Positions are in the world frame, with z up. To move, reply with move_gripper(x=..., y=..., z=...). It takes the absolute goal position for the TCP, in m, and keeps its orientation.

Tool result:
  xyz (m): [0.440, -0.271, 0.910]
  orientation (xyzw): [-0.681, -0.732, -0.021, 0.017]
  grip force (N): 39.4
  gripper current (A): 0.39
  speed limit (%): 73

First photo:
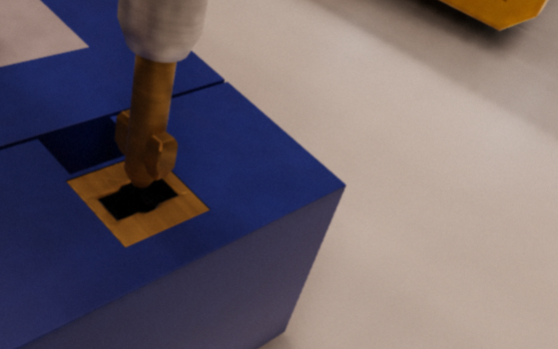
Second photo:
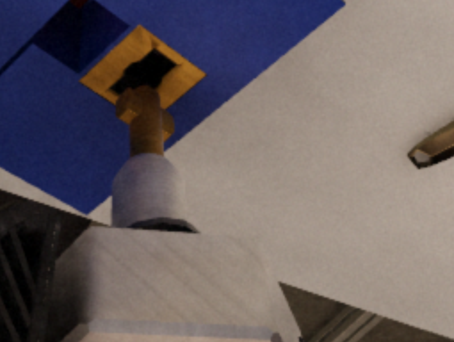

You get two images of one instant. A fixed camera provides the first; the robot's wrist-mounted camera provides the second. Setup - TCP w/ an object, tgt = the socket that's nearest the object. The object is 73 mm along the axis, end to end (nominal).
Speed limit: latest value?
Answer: 73%
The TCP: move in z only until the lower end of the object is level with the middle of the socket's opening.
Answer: move_gripper(x=0.440, y=-0.271, z=0.907)
